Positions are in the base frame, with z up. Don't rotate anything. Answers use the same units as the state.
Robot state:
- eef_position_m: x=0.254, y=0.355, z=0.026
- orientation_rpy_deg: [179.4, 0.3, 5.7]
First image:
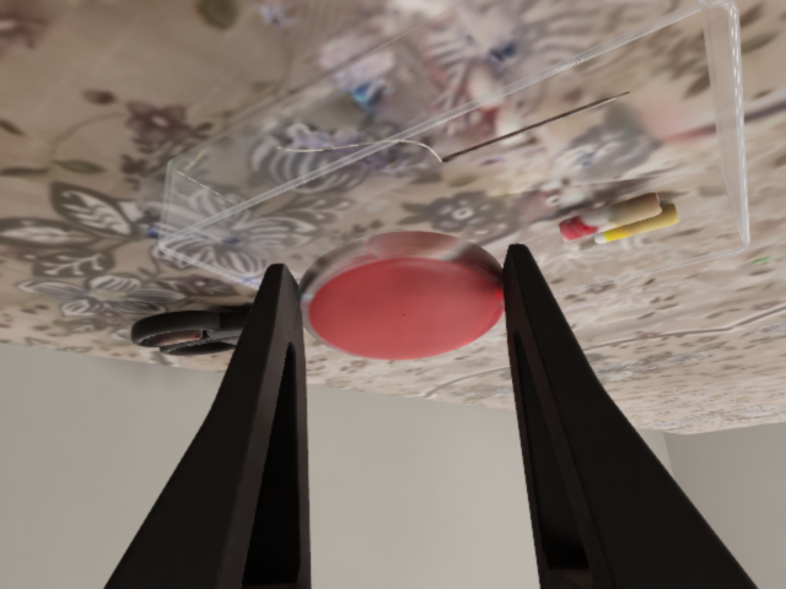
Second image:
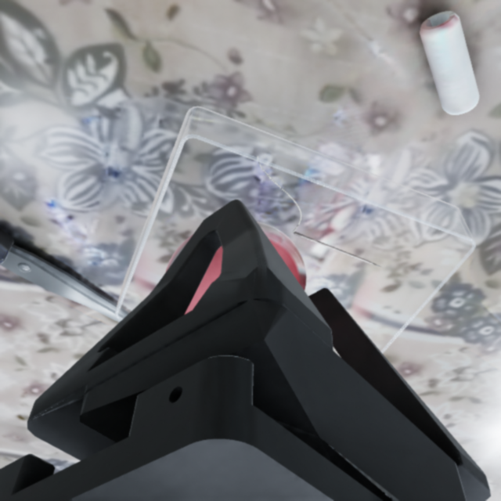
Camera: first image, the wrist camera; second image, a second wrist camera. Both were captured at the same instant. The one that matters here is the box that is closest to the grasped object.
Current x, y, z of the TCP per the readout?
x=0.254, y=0.355, z=0.026
